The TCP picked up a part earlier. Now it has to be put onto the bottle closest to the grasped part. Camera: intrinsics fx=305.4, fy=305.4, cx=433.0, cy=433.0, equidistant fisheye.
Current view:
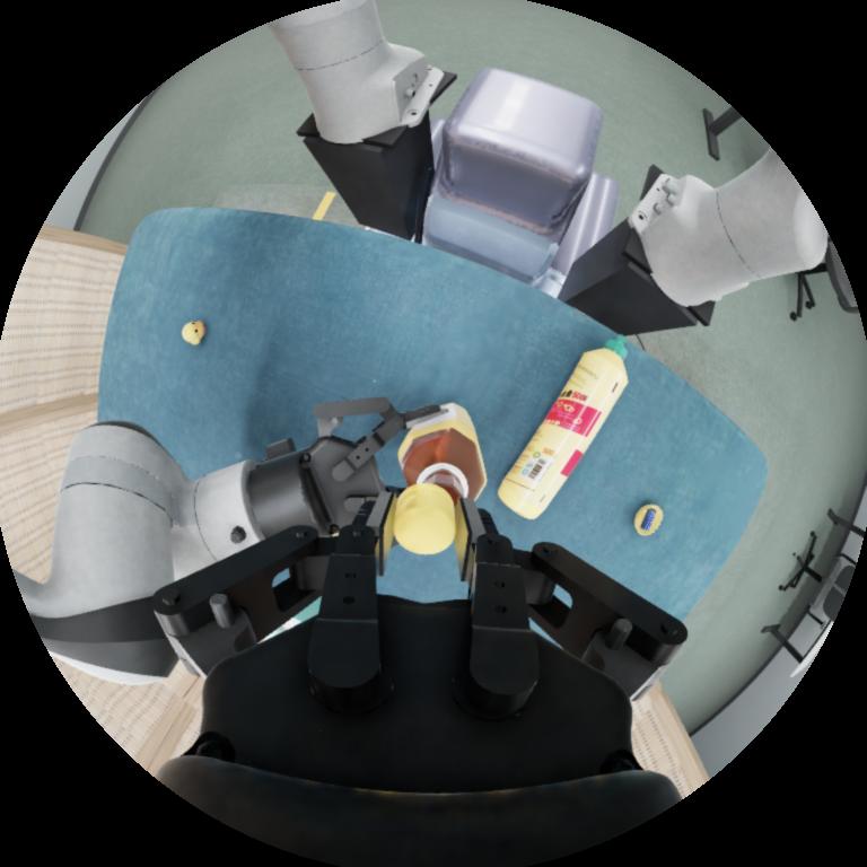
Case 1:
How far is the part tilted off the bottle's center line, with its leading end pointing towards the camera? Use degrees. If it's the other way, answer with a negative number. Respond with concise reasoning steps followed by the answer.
If it were straight, the part would be seen about 26° from end-on
It's seen about 36° from end-on
Its back end leans 36 - 26 = 10° away from the camera, so its leading end points towards the camera
=> 10
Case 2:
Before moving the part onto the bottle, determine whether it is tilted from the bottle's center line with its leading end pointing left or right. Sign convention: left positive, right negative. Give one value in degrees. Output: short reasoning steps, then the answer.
Leading end at (426, 507)
10 mm back along its center line: (426, 520)
If it were straight, that would be at (424, 516)
The difference has a component of 1.6 px right
At about 2.12 px/mm, that's 1.6 / 2.12 = 0.8 mm
Its back end leans asin(0.8 / 10) = 5° that way, so its leading end points left
=> 5
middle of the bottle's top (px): (441, 504)
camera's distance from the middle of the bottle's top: 15.7 cm
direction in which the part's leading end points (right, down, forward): [0.00, -0.38, 0.92]
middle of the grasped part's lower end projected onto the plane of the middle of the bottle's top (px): (426, 504)
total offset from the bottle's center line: 7.2 mm
